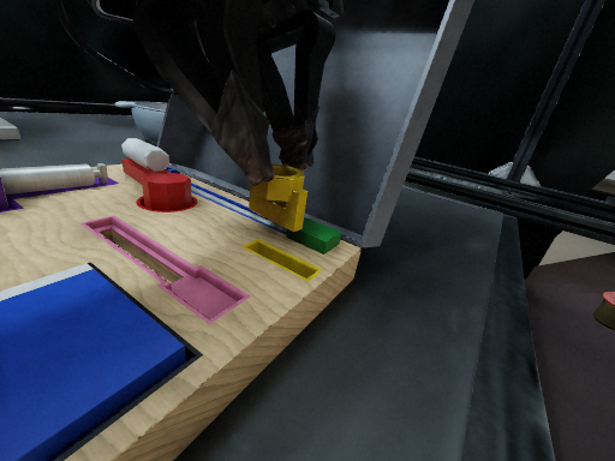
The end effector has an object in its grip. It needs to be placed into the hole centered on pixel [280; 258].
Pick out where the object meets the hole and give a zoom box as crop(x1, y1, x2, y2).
crop(180, 90, 380, 290)
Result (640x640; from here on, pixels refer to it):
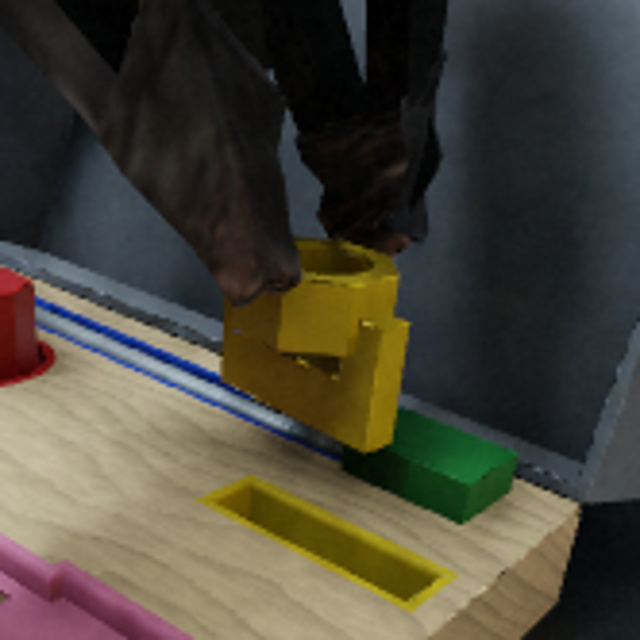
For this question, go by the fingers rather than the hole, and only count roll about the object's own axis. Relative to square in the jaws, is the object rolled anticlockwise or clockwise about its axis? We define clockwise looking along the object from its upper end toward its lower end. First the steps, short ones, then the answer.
Across its lower end, its midline runs from (233, 376) to (379, 449)
Square in the fingers, that would run from (226, 379) to (385, 446)
So it's rolled about 6° clockwise
Answer: Clockwise
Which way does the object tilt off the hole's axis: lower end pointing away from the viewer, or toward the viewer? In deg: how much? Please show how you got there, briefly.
Lower end at (302, 411)
20 mm back along its center line: (313, 304)
If it were straight, that would be at (313, 303)
The difference has a component of 0.7 px toward the viewer
At about 1.77 px/mm, that's 0.7 / 1.77 = 0.4 mm
Its upper end leans asin(0.4 / 20) = 1° that way, so its lower end points away from the viewer
Answer: Away, 1 deg
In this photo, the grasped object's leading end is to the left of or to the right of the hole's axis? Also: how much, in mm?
Left, 5.9 mm
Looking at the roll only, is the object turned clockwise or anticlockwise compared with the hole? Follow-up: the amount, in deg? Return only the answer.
Clockwise, 5 deg
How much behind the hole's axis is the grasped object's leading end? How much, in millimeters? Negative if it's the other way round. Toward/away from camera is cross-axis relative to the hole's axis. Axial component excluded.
25.4
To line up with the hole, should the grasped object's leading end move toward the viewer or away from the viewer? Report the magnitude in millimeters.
Toward, 25.4 mm
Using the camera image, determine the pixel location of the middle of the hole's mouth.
(323, 536)
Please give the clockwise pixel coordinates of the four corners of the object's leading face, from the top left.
(219, 380), (247, 372), (392, 443), (365, 455)
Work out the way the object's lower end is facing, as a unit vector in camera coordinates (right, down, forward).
[-0.14, 0.88, 0.44]
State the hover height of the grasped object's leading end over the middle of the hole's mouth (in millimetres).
9.9 mm
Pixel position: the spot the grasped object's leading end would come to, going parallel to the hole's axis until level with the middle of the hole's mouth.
(296, 460)
